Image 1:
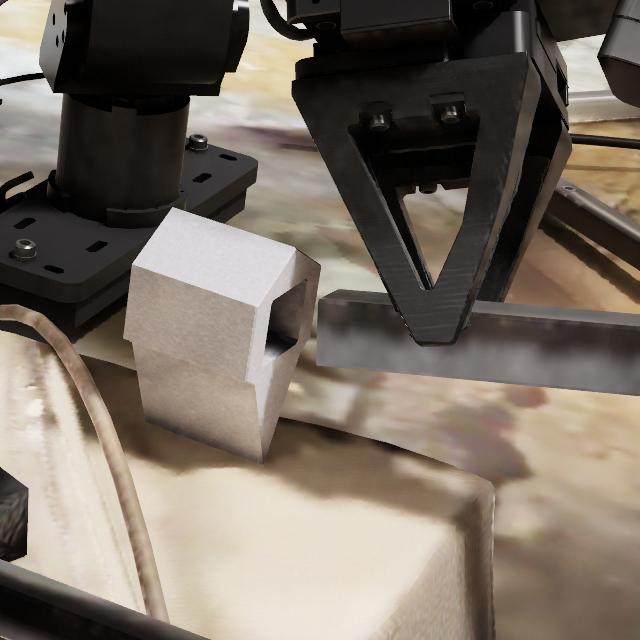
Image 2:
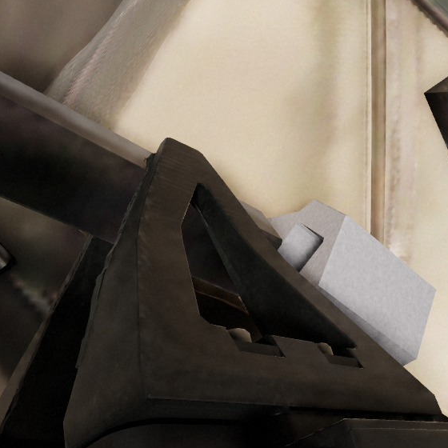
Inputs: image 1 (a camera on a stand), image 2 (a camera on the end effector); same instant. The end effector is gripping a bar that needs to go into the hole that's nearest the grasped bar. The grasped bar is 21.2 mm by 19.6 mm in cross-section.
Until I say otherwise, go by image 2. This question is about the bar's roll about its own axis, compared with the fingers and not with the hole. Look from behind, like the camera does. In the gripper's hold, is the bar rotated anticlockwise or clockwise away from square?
It's rotated anticlockwise by 23 degrees.

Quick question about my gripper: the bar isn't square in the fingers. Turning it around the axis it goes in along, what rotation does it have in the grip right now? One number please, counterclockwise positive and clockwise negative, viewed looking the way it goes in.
23°

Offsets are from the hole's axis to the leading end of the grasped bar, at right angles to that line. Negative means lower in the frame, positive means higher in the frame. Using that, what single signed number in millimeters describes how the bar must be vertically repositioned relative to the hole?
+5 mm

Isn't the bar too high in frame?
No

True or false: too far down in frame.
True

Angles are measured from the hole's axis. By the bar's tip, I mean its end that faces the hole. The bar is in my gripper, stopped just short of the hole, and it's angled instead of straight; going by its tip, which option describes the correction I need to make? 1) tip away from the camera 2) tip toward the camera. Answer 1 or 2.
2

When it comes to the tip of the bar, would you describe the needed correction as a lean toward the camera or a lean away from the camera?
Toward

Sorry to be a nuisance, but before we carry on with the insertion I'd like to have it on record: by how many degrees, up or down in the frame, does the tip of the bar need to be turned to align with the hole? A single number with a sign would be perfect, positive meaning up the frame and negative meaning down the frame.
-9°

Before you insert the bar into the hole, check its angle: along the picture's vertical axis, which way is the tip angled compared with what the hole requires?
Up

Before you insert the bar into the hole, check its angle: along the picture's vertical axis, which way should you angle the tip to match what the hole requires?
Down

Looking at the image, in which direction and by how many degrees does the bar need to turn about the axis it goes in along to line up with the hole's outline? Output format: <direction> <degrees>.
counterclockwise 10

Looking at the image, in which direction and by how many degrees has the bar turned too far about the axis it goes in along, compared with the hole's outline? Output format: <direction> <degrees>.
clockwise 10
